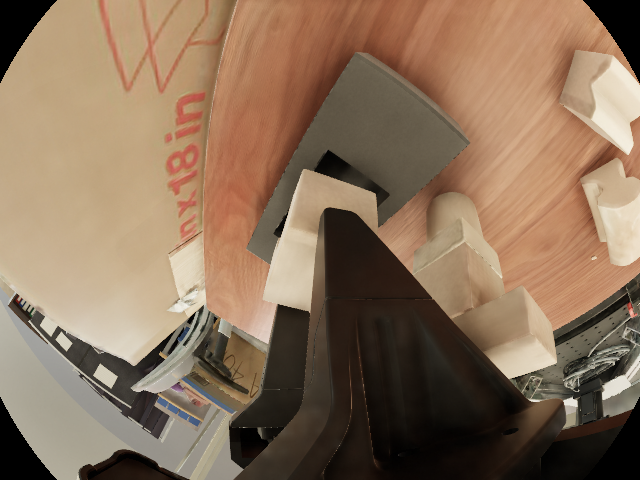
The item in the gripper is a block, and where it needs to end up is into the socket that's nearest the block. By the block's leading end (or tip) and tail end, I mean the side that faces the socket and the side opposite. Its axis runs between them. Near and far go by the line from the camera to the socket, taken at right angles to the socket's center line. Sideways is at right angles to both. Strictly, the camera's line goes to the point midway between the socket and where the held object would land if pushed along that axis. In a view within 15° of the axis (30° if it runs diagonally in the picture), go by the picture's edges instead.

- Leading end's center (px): (316, 227)
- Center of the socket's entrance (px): (322, 216)
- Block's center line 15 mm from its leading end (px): (311, 254)
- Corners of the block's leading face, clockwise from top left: (303, 167), (376, 192), (323, 266), (273, 252)
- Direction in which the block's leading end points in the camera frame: [0.11, -0.79, 0.60]
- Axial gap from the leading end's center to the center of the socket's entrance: 8.4 mm
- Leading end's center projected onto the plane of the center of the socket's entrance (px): (321, 216)
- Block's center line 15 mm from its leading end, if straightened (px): (304, 250)
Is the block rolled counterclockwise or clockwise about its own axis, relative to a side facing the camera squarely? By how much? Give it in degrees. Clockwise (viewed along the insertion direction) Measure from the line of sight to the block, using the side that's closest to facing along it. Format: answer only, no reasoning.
Clockwise, 12°
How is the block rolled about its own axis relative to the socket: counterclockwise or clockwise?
Counterclockwise
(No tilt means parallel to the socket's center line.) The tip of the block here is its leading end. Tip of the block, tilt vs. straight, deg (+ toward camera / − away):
4°
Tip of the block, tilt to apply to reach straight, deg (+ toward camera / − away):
-4°
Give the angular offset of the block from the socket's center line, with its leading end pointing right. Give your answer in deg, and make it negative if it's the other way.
-15
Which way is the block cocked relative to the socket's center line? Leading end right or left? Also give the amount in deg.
Left, 15°
